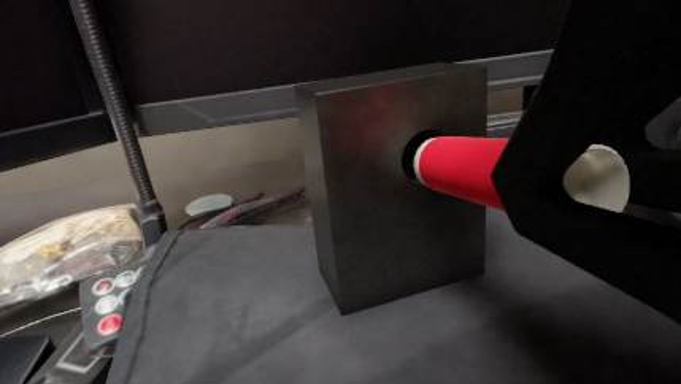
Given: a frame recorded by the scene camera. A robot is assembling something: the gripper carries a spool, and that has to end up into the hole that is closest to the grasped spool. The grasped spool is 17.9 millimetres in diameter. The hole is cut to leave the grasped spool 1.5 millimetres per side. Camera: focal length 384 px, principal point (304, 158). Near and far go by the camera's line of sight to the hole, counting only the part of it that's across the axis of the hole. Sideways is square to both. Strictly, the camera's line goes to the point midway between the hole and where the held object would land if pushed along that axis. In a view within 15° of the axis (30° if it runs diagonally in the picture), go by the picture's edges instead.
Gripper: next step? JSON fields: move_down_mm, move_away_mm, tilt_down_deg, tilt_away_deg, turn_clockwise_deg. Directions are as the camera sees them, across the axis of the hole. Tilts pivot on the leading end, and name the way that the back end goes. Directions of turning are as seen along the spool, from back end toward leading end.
{"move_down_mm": -0.4, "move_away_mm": 3.1, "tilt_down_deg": 9, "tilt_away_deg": 7, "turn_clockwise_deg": 0}
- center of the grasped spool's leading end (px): (436, 162)
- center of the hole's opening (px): (428, 157)
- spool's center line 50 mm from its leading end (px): (562, 183)
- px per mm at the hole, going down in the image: 2.8
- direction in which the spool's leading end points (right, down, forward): [-0.19, -0.08, 0.98]
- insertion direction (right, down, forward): [-0.24, -0.26, 0.94]
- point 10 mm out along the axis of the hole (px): (443, 165)
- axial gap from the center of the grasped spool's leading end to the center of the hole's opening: 10.0 mm
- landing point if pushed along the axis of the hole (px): (420, 155)
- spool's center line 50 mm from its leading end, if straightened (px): (567, 226)
